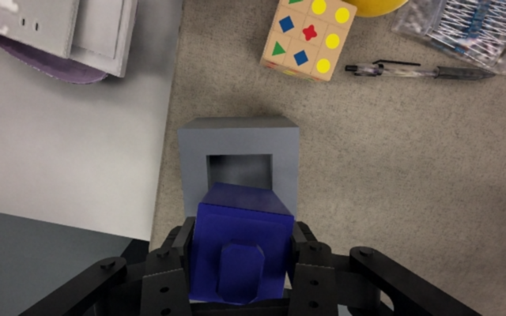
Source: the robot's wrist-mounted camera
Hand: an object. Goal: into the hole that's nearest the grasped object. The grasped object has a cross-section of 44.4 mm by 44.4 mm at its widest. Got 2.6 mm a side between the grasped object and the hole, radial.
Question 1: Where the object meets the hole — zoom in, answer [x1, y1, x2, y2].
[110, 26, 400, 316]
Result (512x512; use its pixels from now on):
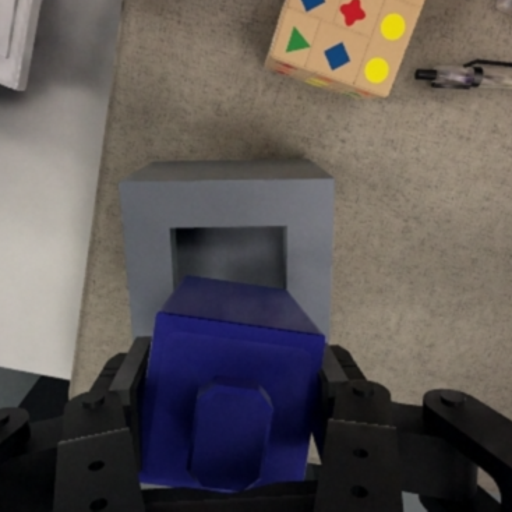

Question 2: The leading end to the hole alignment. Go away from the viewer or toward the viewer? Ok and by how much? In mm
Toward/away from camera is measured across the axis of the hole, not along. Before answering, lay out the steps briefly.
Leading end at [228, 333], hole at [230, 281]
Gap along the axis ≈ 9.5 mm
Pushed straight in, it lands at [229, 323]
Its miss has a component of 41.5 px away from the viewer
Scale that way ≈ 2.11 px/mm
Offset = 41.5 / 2.11 = 19.7 mm
=> Toward, 19.7 mm

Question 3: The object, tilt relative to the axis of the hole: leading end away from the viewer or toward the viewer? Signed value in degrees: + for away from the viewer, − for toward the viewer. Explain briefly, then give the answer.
If it were straight, the object would be seen about 28° from end-on
It's seen about 14° from end-on
Its tail end leans 28 - 14 = 14° toward the viewer, so its leading end points away from the viewer
=> 14

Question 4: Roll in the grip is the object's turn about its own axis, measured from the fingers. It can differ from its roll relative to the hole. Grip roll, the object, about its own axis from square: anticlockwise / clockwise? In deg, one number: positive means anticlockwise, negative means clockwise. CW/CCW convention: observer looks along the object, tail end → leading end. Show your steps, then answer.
Across its leading end, its midline runs from [176, 326] to [280, 340]
Square in the fingers, that would run from [176, 335] to [281, 331]
So it's rolled about 10° clockwise
=> -10

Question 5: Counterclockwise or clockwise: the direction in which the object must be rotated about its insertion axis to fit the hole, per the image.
counterclockwise

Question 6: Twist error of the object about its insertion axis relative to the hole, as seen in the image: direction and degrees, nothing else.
clockwise 10°

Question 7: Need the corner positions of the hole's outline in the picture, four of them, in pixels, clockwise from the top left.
[169, 227], [287, 225], [286, 332], [175, 335]

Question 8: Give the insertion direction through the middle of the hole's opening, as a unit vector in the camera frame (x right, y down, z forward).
[-0.02, -0.26, 0.96]

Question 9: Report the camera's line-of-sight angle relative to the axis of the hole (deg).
21°

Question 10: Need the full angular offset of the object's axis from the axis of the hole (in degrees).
14°

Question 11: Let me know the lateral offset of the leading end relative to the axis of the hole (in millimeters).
19.7 mm
